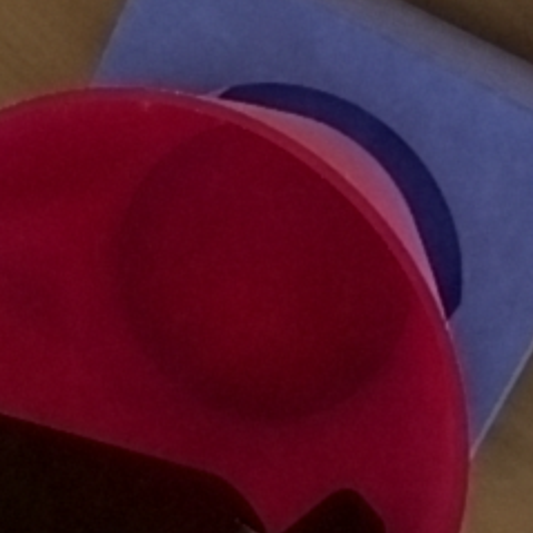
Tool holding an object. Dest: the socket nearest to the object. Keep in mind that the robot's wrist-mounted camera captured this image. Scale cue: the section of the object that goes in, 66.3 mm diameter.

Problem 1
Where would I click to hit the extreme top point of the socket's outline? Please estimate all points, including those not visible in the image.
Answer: (276, 82)
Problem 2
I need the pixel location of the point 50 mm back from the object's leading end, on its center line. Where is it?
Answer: (194, 342)
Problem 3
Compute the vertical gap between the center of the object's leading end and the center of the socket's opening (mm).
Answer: 4 mm
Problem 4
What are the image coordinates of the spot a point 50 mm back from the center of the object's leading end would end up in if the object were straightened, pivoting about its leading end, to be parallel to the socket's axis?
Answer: (173, 360)
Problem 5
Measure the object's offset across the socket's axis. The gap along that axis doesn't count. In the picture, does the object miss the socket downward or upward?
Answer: It misses upward in the picture.
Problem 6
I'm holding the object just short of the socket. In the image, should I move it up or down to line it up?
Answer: down
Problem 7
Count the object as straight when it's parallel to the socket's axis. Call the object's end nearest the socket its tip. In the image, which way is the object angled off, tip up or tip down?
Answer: Tip down
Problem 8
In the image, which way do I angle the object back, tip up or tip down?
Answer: Tip up
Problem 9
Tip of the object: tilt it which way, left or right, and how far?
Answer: 4° to the right
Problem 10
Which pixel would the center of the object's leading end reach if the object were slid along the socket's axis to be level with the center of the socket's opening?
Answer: (270, 260)
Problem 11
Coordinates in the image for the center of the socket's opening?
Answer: (275, 265)
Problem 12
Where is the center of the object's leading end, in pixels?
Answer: (264, 266)
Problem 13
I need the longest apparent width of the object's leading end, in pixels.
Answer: 319 px
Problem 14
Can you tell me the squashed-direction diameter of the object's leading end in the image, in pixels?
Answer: 300 px
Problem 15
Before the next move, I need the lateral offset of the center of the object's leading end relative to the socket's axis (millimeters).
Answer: 1 mm
